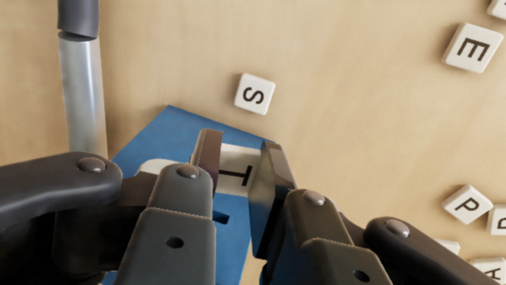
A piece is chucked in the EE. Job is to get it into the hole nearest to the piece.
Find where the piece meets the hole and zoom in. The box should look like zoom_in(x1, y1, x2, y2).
zoom_in(140, 115, 310, 285)
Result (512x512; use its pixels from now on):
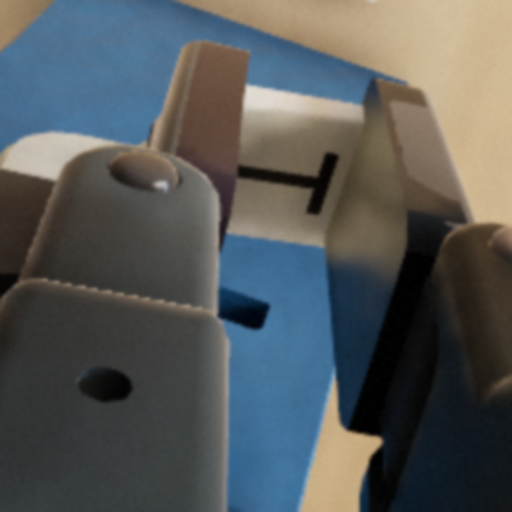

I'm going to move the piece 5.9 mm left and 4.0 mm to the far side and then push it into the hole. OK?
Not yet. Roll the piece 17° clockwise, as seen from its tail end. Then make that move, and guide it straight in.

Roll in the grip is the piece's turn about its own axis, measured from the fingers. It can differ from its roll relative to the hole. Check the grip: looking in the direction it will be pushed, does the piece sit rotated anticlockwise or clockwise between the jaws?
It sits rotated anticlockwise between the jaws.

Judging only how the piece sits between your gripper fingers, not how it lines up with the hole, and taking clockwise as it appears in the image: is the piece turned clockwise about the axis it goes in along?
No

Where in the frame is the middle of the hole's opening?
(193, 292)

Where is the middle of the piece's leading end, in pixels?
(261, 230)

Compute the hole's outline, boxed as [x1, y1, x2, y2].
[112, 253, 270, 332]

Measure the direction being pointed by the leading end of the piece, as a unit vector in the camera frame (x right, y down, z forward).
[-0.27, 0.83, 0.49]

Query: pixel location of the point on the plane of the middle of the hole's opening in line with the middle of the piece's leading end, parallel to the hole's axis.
(230, 325)

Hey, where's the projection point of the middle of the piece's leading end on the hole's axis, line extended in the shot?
(221, 197)
